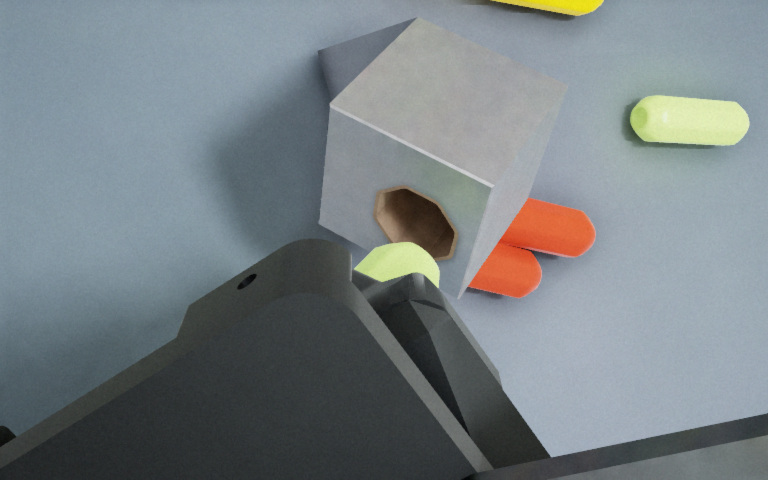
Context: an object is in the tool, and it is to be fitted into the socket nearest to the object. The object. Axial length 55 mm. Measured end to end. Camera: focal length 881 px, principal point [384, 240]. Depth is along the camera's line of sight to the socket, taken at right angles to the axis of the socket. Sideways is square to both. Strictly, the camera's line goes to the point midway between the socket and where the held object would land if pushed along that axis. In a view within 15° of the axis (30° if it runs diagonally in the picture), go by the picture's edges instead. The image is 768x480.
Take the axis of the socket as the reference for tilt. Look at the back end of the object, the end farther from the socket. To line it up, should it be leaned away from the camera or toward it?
Toward it

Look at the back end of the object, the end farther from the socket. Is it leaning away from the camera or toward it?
Away

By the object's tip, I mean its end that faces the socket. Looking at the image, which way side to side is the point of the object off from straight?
Right

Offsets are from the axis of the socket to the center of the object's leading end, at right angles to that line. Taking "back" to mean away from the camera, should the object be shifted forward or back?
back

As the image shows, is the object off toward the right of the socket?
Yes

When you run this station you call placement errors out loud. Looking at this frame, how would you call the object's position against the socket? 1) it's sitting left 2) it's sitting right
2
